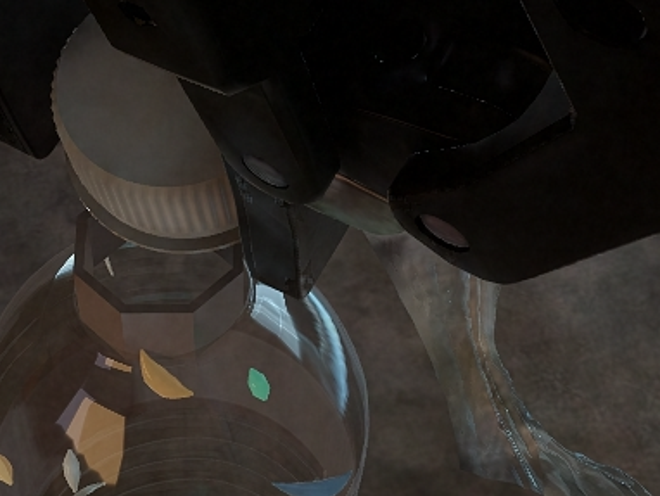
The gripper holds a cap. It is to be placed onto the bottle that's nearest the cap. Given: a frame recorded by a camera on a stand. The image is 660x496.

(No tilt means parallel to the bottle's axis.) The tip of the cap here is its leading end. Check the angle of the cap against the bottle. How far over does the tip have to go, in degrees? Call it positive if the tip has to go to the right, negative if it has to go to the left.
-7°
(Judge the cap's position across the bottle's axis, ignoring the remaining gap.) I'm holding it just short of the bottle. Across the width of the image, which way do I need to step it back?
To the left.
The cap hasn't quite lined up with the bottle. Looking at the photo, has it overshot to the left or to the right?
It has overshot to the right.
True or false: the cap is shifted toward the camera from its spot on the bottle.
True
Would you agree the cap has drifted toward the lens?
Yes
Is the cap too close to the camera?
Yes.
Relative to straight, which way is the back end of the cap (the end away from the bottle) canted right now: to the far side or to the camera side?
Camera side
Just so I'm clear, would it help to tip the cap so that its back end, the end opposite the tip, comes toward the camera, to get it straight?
No
